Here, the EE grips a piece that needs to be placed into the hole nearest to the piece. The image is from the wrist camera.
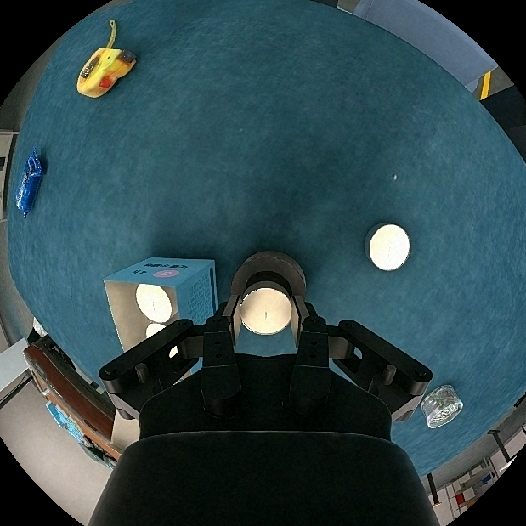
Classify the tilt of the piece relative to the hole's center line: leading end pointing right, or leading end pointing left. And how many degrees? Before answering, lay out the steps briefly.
Leading end at x=266, y=303
10 mm back along its center line: x=266, y=309
If it were straight, that would be at x=264, y=309
The difference has a component of 1.9 px right
At about 1.36 px/mm, that's 1.9 / 1.36 = 1.4 mm
Its back end leans asin(1.4 / 10) = 8° that way, so its leading end points left
So: left, 8°
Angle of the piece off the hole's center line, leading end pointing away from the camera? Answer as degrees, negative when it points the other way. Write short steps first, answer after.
Leading end at x=266, y=303
10 mm back along its center line: x=266, y=309
If it were straight, that would be at x=264, y=309
The difference has a component of 0.5 px toward the camera
At about 1.19 px/mm, that's 0.5 / 1.19 = 0.4 mm
Its back end leans asin(0.4 / 10) = 2° that way, so its leading end points away from the camera
So: 2
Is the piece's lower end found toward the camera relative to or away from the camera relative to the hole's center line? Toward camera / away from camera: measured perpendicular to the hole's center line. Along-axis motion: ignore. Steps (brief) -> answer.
Leading end at x=266, y=303, hole at x=267, y=294
Gap along the axis ≈ 8.4 mm
Pushed straight in, it lands at x=267, y=299
Its miss has a component of 4.6 px away from the camera
Scale that way ≈ 1.12 px/mm
Offset = 4.6 / 1.12 = 4.1 mm
So: away
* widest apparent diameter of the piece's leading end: 49 px
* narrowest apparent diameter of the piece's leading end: 44 px
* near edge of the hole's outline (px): x=274, y=272
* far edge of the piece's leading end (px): x=259, y=323
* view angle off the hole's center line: 25°
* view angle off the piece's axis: 26°
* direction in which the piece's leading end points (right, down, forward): [0.00, -0.30, 0.95]
